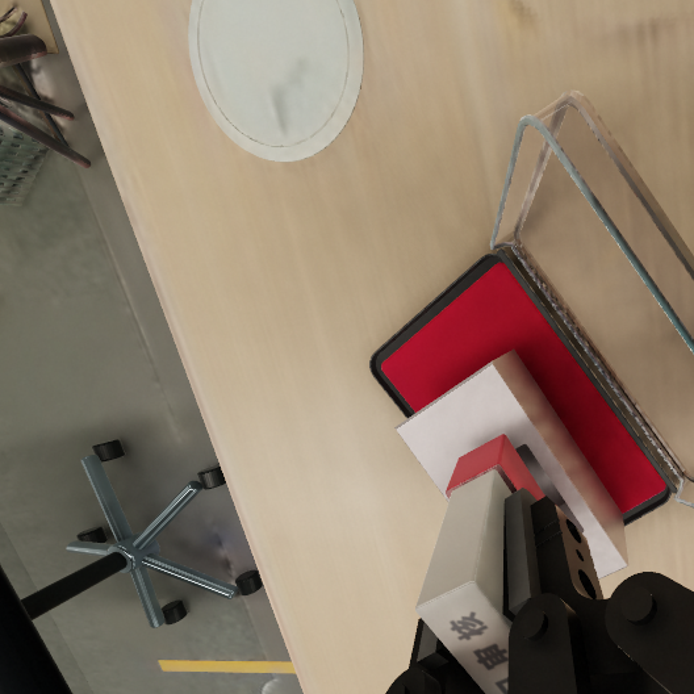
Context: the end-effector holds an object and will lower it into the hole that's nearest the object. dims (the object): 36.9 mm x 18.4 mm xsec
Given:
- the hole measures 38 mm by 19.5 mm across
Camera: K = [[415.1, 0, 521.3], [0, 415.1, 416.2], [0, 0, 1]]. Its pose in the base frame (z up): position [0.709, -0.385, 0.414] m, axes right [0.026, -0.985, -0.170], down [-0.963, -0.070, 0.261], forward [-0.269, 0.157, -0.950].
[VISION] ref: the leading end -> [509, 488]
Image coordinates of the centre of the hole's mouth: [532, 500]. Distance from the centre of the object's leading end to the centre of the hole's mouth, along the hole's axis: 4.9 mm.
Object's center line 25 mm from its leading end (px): [504, 533]
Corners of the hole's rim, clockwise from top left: [480, 469], [525, 442], [585, 531], [539, 554]
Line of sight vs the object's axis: 30°
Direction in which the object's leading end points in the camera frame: [0.03, -0.34, 0.94]
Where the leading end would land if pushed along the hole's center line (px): [512, 482]

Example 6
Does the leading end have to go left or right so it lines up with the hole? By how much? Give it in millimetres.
8.8 mm right

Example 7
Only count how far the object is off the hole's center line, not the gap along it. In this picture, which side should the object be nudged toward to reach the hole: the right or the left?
It should be nudged toward the right.

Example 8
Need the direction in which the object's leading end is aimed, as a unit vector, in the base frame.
[0.08, 0.15, -0.99]

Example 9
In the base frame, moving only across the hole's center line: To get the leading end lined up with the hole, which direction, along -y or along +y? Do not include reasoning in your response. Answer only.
-y

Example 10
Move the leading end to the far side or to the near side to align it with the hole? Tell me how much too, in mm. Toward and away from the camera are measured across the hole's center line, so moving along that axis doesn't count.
3.4 mm to the far side

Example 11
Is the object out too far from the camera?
No

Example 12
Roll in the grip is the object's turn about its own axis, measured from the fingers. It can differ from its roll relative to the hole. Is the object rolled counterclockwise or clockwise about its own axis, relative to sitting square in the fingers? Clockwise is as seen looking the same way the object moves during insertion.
Clockwise

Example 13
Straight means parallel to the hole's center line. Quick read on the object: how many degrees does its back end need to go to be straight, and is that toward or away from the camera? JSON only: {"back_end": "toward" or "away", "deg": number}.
{"back_end": "toward", "deg": 2}

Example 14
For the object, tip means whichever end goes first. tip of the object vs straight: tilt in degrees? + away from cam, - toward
-2°

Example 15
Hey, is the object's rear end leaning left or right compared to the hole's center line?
Right

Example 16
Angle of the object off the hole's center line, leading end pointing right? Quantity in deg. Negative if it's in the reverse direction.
-9

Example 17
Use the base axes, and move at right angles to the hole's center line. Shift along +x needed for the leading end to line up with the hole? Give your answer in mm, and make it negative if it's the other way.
-6.0

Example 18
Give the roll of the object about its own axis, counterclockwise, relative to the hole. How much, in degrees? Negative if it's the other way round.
-4

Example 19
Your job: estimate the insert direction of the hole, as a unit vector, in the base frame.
[0.00, 0.00, -1.00]

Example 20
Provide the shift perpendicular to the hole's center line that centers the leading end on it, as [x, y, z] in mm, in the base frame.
[-6.0, -7.4, 0.0]
